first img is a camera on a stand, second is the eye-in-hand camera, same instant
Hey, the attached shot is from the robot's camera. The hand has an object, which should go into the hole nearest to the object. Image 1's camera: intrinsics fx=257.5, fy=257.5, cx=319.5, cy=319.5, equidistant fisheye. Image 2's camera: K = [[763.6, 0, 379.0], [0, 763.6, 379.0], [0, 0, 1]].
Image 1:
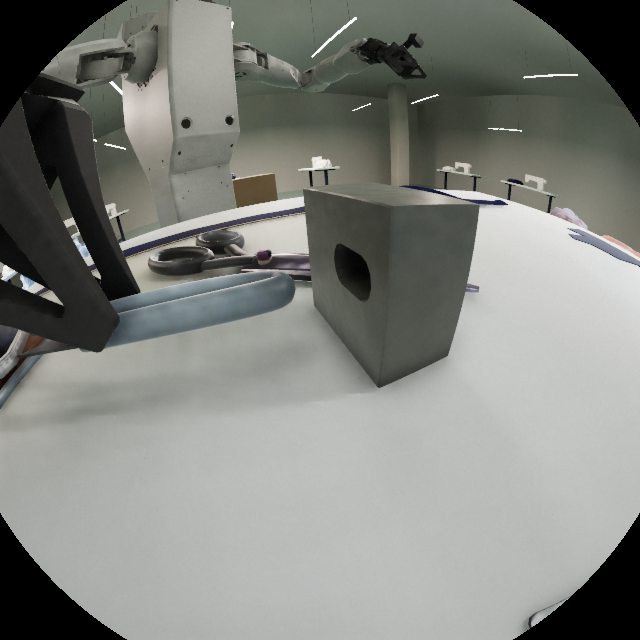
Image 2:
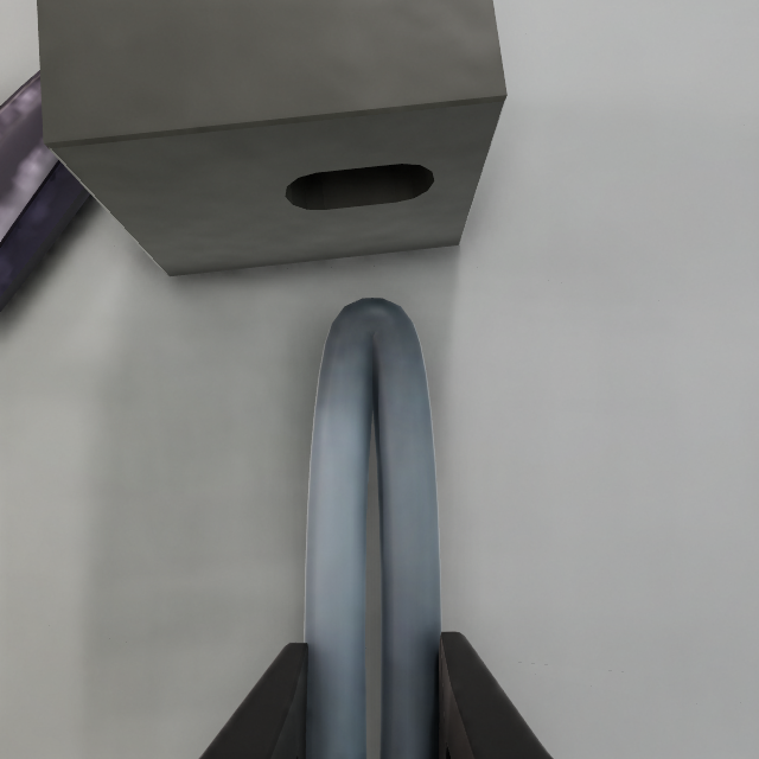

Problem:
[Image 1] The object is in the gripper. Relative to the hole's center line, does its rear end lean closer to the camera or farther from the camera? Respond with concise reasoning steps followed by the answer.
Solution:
Leading end at [294, 286]
50 mm back along its center line: [137, 316]
If it were straight, that would be at [135, 332]
The difference has a component of 4.9 px farther from the camera
At about 1.24 px/mm, that's 4.9 / 1.24 = 4.0 mm
Its rear end leans asin(4.0 / 50) = 5° that way, so its leading end points closer to the camera
Answer: farther
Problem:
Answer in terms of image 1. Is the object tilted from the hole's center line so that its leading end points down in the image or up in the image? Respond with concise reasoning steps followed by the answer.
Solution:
Leading end at [294, 286]
50 mm back along its center line: [137, 316]
If it were straight, that would be at [135, 332]
The difference has a component of 14.7 px up in the image
At about 3.35 px/mm, that's 14.7 / 3.35 = 4.4 mm
Its rear end leans asin(4.4 / 50) = 5° that way, so its leading end points down in the image
Answer: down
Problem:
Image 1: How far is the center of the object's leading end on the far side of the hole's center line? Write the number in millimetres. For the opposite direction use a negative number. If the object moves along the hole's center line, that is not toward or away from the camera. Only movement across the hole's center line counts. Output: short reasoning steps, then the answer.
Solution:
Image 1: leading end at [294, 286], hole at [350, 271]
Image 2: leading end at [372, 298], hole at [359, 188]
Let g be the gap along the axis, d the offset away from image 1's camera, and s the offset downward in image 1
s ≈ 0.5 mm
In image 1 it looks 16.9 mm out along the axis: 0.9 g + 0.43 d = 16.9
In image 2 it looks -0.1 mm across the axis (right is positive): -0.9 d + 0.43 s = -0.1
Solving: g = 18.6 mm, d = 0.4 mm
Answer: 0.4
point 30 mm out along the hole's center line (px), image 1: [256, 294]
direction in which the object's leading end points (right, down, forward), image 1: [0.96, -0.18, 0.21]
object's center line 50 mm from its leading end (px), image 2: [372, 626]
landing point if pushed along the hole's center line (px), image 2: [359, 189]
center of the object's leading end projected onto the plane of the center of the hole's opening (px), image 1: [350, 273]
